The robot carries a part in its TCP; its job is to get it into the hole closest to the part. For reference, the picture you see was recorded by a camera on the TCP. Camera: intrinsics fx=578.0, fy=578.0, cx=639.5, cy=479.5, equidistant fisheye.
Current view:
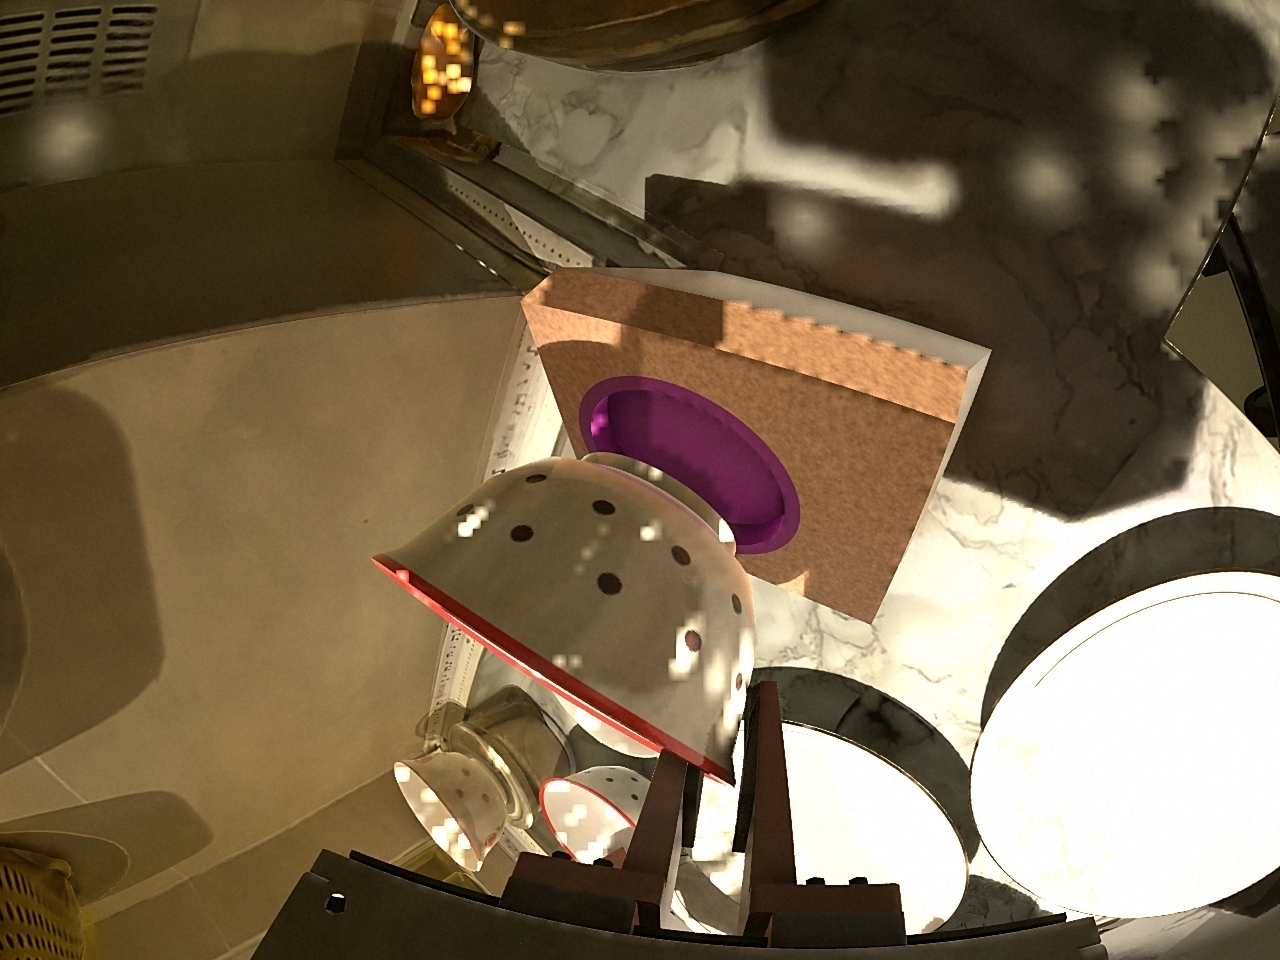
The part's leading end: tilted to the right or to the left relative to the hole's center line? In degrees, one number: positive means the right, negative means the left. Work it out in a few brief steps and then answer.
Leading end at (655,511)
50 mm back along its center line: (565,653)
If it were straight, that would be at (560,648)
The difference has a component of 6.8 px to the right
At about 3.67 px/mm, that's 6.8 / 3.67 = 1.9 mm
Its rear end leans asin(1.9 / 50) = 2° that way, so its leading end points to the left
Answer: -2

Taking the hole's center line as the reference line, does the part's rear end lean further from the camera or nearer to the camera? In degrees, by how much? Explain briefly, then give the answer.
Leading end at (655,511)
50 mm back along its center line: (565,653)
If it were straight, that would be at (560,648)
The difference has a component of 2.4 px further from the camera
At about 0.58 px/mm, that's 2.4 / 0.58 = 4.1 mm
Its rear end leans asin(4.1 / 50) = 5° that way, so its leading end points nearer to the camera
Answer: 5° further

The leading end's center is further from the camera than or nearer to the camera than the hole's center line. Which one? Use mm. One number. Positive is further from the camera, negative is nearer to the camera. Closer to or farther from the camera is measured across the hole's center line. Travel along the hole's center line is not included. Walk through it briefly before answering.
Leading end at (655,511), hole at (682,475)
Gap along the axis ≈ 25.0 mm
Pushed straight in, it lands at (694,453)
Its miss has a component of 24.6 px nearer to the camera
Scale that way ≈ 1.57 px/mm
Offset = 24.6 / 1.57 = 15.7 mm
Answer: -15.7

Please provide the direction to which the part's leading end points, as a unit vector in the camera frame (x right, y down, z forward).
[0.50, -0.77, 0.39]
